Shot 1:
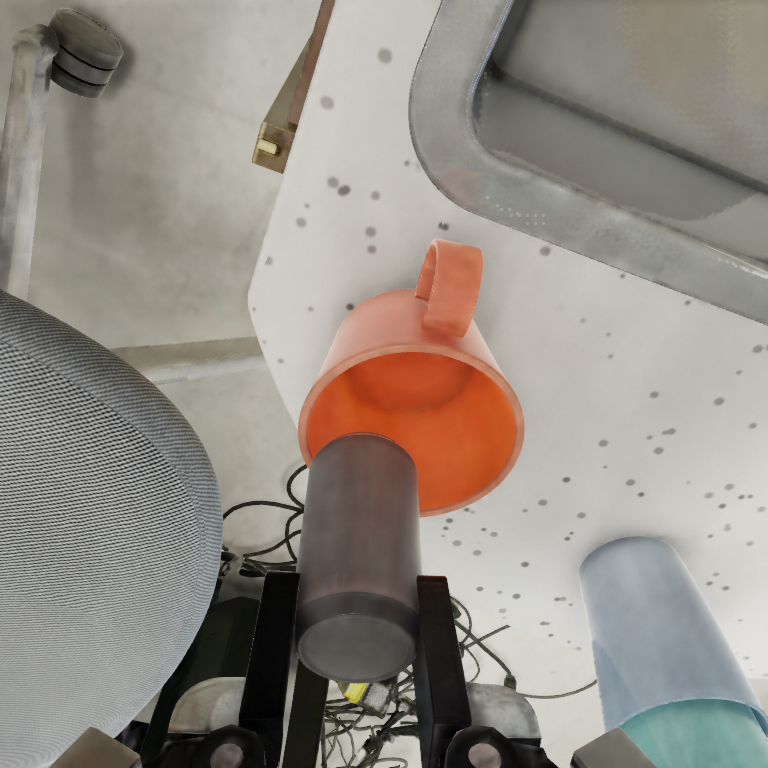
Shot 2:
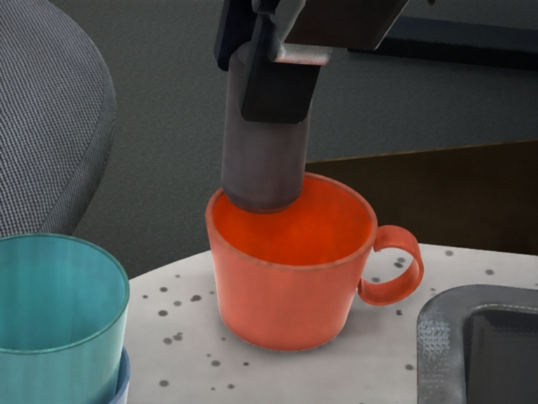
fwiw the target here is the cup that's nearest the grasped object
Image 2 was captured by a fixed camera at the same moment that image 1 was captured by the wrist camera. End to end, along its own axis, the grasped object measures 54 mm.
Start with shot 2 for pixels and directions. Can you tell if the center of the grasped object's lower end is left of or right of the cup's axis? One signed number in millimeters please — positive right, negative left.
-11.2

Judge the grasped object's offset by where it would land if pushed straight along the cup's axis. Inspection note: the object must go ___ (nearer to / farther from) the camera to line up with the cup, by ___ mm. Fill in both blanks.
Nearer to, 9.0 mm

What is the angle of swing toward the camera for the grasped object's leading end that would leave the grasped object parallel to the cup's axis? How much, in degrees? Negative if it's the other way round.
0.2
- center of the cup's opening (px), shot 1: (410, 440)
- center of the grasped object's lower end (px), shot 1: (363, 466)
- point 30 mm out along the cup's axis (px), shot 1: (414, 528)
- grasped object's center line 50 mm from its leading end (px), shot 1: (356, 634)
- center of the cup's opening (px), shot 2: (292, 216)
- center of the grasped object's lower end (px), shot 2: (260, 194)
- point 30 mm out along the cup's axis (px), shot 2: (299, 141)
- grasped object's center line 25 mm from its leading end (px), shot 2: (266, 132)
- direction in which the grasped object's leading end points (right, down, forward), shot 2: [-0.08, 0.82, 0.57]
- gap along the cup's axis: 1.8 mm
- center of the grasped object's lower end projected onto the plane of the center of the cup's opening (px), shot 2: (260, 198)
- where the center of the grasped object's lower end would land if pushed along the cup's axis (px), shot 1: (363, 461)
